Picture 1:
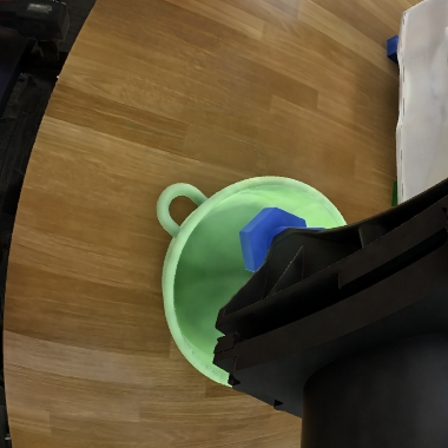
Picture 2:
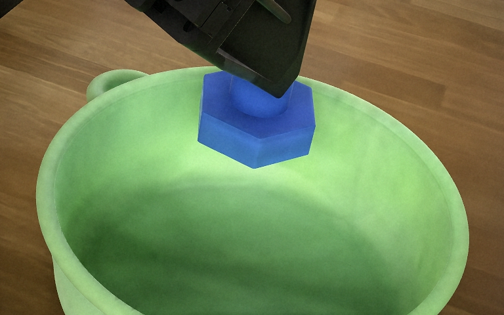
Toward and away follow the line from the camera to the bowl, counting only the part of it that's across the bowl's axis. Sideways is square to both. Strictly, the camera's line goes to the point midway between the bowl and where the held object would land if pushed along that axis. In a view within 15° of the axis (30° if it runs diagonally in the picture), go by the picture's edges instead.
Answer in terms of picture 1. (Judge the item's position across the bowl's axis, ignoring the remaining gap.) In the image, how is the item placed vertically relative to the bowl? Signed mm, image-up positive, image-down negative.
+28.8 mm
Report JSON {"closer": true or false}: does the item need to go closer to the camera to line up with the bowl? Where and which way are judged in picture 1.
{"closer": false}
